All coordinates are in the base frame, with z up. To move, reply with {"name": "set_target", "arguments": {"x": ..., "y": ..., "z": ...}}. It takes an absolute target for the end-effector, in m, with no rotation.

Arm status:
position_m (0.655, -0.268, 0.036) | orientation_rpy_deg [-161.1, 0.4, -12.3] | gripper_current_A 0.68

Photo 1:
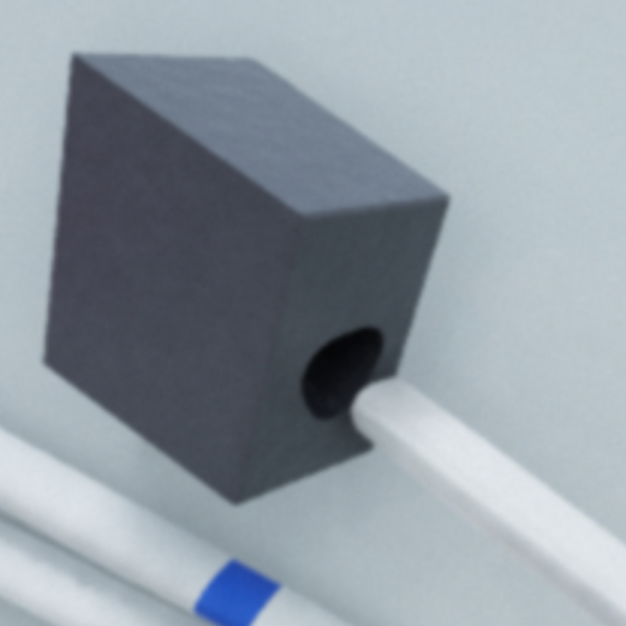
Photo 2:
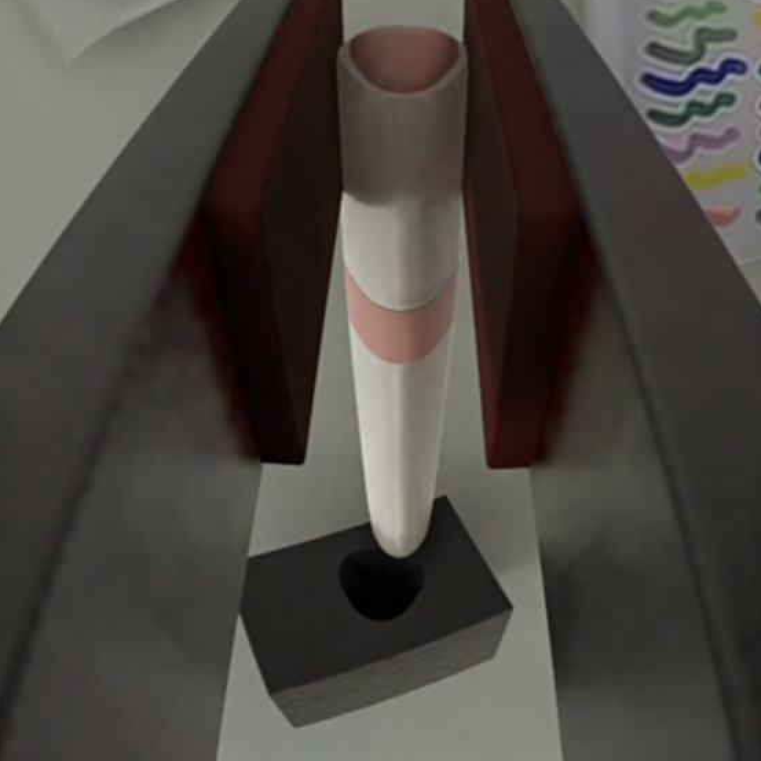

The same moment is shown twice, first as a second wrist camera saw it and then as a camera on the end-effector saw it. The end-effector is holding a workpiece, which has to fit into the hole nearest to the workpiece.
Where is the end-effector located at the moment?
(0.655, -0.268, 0.036)
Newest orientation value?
[-161.1, 0.4, -12.3]
